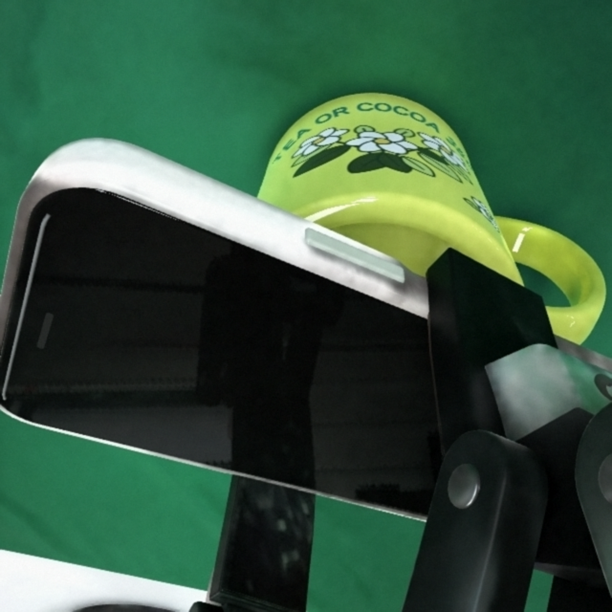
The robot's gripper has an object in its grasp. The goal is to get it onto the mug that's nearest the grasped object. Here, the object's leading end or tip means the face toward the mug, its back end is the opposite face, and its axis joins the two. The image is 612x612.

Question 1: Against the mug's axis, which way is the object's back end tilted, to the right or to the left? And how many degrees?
3 deg right
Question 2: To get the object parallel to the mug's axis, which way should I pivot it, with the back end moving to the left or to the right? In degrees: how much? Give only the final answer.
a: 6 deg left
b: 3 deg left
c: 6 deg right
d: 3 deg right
b
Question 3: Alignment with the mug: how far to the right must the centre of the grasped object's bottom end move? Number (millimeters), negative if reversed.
9
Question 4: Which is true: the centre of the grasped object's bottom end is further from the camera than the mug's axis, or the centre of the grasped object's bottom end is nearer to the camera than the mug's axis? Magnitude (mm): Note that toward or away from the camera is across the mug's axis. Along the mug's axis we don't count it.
12 mm nearer
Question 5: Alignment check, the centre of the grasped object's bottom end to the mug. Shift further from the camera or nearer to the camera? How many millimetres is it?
12 mm further
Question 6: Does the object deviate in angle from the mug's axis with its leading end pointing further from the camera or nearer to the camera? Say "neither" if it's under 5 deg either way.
nearer
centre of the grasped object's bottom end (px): [332, 372]
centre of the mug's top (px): [369, 339]
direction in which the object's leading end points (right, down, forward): [0.02, -0.75, 0.66]
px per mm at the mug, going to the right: 3.7
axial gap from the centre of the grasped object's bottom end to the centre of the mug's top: 28 mm
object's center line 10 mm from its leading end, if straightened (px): [330, 405]
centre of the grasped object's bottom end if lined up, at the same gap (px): [371, 414]
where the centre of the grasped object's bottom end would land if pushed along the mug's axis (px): [337, 301]
